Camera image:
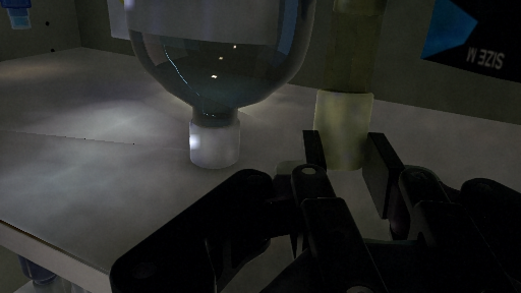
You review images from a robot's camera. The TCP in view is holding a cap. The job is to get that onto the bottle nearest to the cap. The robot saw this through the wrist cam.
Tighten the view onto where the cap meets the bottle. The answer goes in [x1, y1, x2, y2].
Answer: [290, 40, 440, 190]
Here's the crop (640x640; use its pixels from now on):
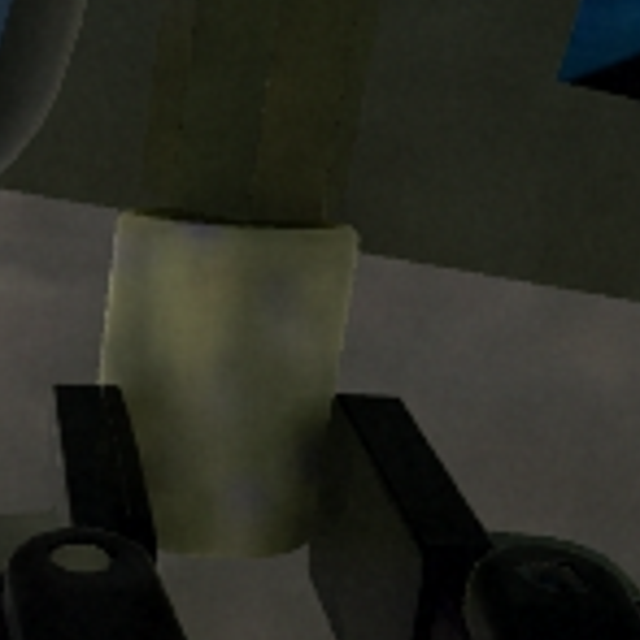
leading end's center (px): (237, 217)
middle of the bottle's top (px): (240, 193)
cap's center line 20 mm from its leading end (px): (217, 402)
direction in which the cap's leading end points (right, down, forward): [0.05, -0.97, -0.24]
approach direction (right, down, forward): [0.05, -0.90, -0.43]
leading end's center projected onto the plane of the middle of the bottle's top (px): (241, 193)
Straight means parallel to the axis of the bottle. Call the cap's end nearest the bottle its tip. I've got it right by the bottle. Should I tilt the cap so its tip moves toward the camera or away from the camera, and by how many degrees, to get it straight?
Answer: Tip toward the camera, 11.3°
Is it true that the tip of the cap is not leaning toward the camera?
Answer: Yes
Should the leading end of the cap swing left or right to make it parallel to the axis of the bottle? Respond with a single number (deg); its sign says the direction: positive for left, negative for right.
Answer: -2.5
